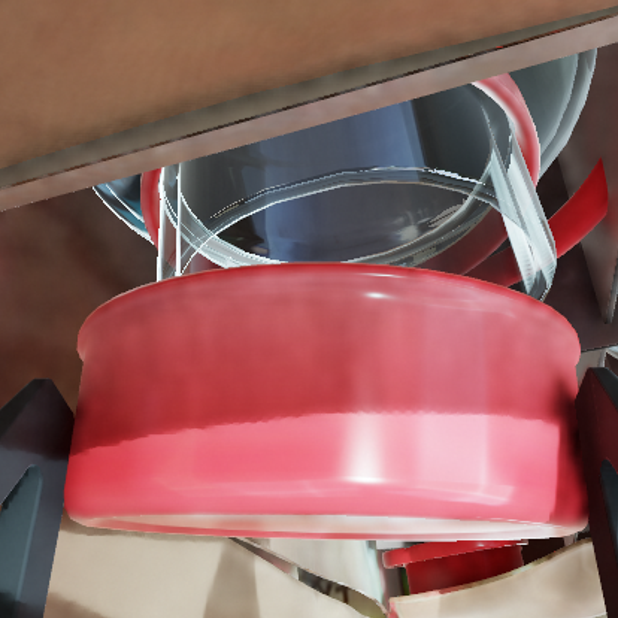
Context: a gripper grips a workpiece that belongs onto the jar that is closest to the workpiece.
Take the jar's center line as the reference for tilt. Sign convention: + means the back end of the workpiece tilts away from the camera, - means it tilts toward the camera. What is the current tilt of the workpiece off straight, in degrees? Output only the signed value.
+10
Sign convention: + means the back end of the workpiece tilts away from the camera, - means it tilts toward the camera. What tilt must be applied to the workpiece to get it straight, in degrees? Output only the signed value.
-10
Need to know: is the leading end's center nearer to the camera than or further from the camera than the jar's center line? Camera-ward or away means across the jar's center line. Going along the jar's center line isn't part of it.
Nearer
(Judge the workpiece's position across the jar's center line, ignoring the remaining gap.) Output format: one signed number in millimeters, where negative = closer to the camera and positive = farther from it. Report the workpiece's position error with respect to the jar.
-4
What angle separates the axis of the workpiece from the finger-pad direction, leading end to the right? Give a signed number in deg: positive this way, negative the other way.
1
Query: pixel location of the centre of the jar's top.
(356, 313)
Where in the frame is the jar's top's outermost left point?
(163, 338)
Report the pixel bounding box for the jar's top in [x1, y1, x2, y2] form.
[157, 175, 556, 396]
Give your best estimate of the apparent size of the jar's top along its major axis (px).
402
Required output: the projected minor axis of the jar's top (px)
214
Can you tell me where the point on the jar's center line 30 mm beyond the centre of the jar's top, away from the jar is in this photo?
(373, 425)
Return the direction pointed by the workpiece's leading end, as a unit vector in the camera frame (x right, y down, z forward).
[0.02, -0.93, 0.38]
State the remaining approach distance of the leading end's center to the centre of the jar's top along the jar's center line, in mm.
15 mm
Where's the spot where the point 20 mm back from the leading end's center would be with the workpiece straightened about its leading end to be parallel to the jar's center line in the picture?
(335, 445)
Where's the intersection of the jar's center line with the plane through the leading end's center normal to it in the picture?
(364, 367)
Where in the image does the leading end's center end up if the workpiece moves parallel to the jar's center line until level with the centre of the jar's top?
(319, 308)
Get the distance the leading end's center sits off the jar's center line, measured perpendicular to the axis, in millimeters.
10
